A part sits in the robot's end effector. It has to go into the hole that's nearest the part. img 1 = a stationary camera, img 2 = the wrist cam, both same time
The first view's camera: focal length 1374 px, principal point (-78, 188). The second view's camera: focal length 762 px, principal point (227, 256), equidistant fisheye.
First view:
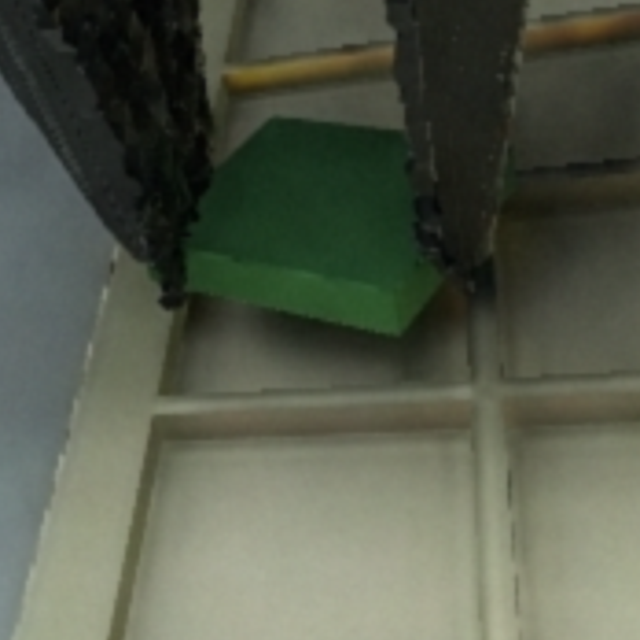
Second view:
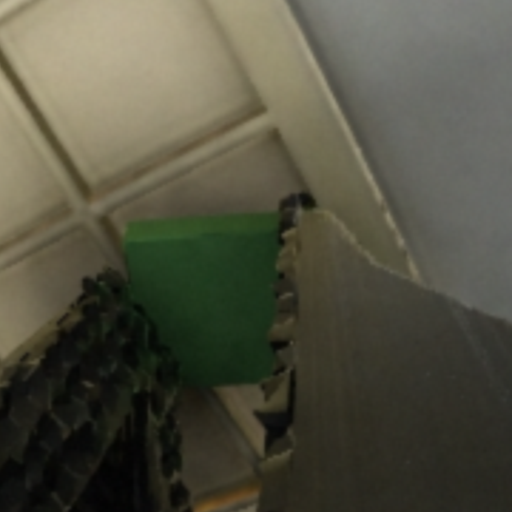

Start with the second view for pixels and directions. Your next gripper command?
Tilt the part's tail end 5.4 degrees closer to the camera, pivoting on its leading end. Turn it 23.9 degrees counterclockwise, as seen from its tail end. Shift the part 4 mm closer to the camera. Then guide it straight in.

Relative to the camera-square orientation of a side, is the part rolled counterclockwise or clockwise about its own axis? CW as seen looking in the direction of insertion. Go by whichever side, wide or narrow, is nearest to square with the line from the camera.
Counterclockwise

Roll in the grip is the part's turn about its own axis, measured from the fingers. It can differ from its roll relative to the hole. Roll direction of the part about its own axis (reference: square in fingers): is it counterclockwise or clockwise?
Clockwise

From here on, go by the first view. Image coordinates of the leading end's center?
(331, 234)

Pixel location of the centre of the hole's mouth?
(314, 289)

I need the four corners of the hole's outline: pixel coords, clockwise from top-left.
(190, 216), (462, 189), (472, 381), (155, 396)

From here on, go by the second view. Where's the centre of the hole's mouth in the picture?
(232, 254)

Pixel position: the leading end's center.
(232, 294)

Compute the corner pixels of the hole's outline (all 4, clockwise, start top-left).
(95, 218), (277, 126), (362, 290), (195, 363)

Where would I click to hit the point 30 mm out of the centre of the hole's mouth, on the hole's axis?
(232, 391)

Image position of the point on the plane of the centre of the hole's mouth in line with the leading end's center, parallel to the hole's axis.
(232, 281)

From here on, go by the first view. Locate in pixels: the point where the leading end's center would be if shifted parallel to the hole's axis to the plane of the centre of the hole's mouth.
(337, 263)

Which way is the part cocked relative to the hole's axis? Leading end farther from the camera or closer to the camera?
Closer

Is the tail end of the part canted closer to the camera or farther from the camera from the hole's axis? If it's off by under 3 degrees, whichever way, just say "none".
Farther
